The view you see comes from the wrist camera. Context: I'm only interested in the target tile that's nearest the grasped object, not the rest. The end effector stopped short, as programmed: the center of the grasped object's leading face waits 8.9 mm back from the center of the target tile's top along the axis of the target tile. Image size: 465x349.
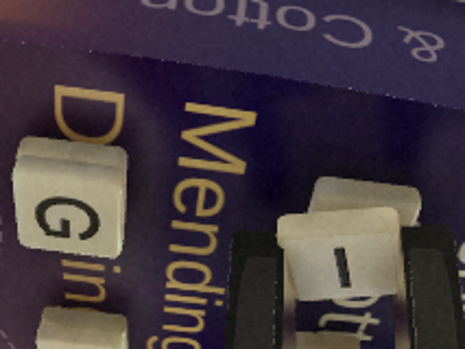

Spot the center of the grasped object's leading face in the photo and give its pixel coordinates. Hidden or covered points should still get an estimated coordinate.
x=342, y=247
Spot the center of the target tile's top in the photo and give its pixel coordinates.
x=359, y=235
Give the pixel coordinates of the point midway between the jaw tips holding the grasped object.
x=345, y=266
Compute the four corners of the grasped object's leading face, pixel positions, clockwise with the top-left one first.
x=275, y=214, x=397, y=204, x=402, y=275, x=295, y=283
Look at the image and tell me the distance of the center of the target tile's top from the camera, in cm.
13.1 cm
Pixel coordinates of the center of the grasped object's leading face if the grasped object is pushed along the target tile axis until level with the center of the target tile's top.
x=339, y=209
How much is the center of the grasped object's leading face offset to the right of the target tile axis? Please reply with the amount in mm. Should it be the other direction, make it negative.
-3.1
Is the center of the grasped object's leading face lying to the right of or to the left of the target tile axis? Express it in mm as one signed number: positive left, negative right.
3.1
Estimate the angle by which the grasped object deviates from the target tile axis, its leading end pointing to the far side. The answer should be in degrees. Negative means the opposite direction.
-4
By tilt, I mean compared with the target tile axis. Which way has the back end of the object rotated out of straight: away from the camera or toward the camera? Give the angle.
Away from the camera, 4°
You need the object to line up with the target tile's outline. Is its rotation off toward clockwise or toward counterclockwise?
It's off toward counterclockwise.
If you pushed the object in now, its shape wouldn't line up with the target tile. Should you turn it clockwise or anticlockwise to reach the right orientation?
Turn it clockwise.
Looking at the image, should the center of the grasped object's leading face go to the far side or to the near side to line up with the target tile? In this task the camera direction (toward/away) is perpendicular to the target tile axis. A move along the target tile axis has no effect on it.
far side
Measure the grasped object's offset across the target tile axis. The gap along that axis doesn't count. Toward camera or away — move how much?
7.3 mm away from the camera.
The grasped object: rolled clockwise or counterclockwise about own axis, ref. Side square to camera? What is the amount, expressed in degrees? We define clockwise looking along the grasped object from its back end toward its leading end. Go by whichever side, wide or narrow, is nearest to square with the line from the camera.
6 deg counterclockwise
